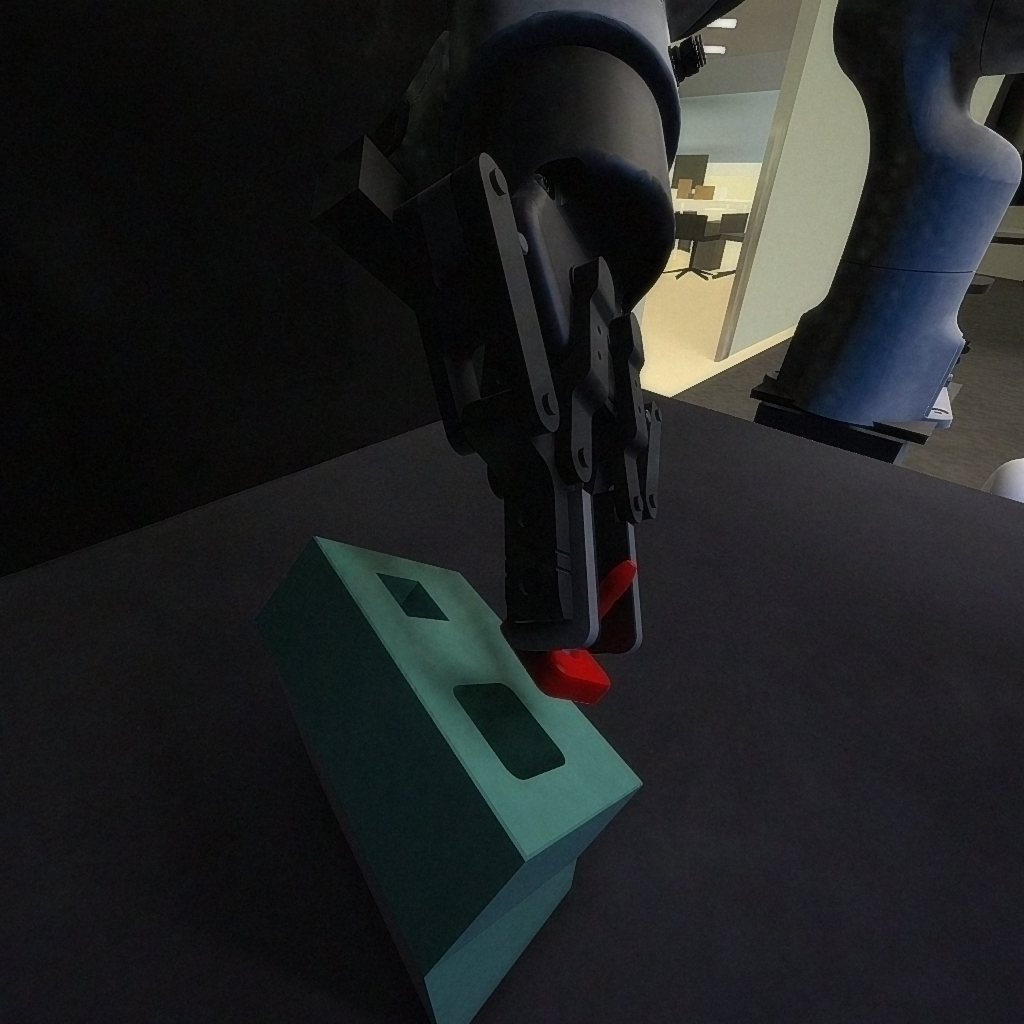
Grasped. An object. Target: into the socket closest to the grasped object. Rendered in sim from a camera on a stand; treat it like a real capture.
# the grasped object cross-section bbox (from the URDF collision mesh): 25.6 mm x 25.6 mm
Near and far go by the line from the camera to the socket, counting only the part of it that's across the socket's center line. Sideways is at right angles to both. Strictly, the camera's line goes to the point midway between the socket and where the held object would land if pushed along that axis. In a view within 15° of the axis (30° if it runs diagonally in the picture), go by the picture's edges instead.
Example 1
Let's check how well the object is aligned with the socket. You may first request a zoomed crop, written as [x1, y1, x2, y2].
[290, 470, 660, 840]
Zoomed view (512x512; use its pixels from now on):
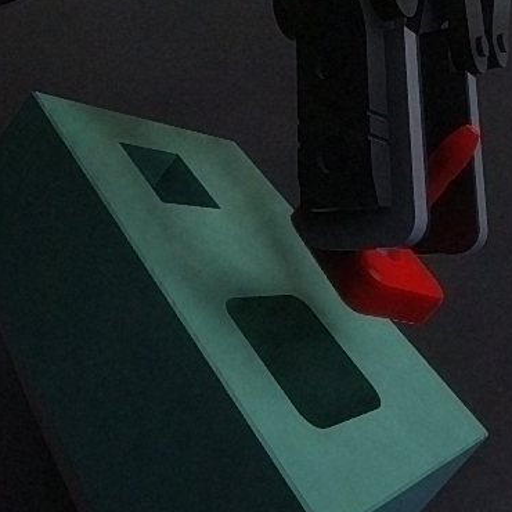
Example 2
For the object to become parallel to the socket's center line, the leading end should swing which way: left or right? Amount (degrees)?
1° right
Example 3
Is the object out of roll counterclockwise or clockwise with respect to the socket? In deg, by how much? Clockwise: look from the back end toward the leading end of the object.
12° clockwise
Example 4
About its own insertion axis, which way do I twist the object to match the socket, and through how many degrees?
Counterclockwise, through 12 degrees.
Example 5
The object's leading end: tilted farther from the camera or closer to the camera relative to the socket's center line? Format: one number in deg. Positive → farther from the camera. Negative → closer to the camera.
+1
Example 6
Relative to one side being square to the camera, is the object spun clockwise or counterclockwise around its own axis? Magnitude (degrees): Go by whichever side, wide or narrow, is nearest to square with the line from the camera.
32° clockwise
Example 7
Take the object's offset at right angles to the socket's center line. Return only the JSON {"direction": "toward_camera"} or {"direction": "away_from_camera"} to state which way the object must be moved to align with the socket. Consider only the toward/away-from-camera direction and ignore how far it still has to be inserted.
{"direction": "toward_camera"}
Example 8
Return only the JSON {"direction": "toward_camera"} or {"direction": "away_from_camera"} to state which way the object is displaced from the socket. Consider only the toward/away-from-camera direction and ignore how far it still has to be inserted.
{"direction": "away_from_camera"}
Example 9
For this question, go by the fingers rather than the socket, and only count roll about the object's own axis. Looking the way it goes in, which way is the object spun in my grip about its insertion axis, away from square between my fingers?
Clockwise
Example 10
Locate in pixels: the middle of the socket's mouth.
(305, 353)
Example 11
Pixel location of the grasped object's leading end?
(353, 271)
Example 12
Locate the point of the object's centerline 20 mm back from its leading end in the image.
(418, 194)
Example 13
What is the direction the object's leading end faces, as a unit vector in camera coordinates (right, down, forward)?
[-0.61, 0.78, 0.16]
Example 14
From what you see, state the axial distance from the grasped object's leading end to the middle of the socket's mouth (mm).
18
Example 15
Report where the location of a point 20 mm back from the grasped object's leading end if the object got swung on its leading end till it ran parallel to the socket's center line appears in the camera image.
(417, 193)
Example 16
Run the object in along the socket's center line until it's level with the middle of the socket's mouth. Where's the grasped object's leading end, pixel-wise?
(297, 340)
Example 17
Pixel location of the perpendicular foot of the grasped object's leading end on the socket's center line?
(363, 283)
